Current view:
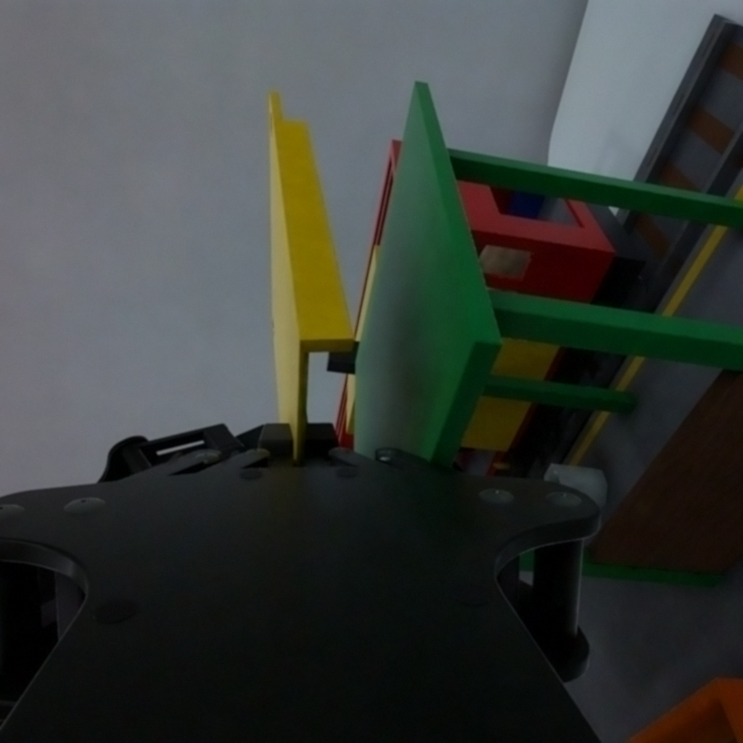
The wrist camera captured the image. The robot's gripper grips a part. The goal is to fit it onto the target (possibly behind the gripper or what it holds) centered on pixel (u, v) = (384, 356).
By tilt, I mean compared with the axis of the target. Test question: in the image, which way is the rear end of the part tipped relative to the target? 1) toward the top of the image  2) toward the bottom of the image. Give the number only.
2
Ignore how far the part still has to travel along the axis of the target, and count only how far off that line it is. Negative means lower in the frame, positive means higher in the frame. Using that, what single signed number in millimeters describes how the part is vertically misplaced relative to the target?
-0.8 mm
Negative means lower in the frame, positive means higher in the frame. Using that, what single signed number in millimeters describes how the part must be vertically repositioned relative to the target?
+0.8 mm
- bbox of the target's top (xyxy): [350, 78, 476, 672]
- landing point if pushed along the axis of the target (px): (394, 360)
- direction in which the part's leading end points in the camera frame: [0.98, -0.04, 0.19]
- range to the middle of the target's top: 19.9 cm
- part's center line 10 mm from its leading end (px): (282, 351)
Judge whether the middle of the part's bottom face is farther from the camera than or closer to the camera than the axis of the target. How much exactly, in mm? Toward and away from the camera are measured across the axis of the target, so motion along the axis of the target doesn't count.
Unclear from this view: probably between 27.0 mm closer and 16.0 mm closer. I'd look again from closer, or from another side.
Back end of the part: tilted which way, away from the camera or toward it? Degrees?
Toward the camera, 4.4°
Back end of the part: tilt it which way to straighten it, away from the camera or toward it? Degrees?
Away from the camera, 4.4°
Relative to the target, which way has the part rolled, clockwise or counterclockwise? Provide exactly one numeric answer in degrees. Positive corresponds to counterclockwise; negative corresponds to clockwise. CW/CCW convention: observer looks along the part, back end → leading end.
-2.2
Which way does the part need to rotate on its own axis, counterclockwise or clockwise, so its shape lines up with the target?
counterclockwise
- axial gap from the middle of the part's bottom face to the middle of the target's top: 23.9 mm
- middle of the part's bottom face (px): (316, 350)
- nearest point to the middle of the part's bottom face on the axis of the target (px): (314, 347)
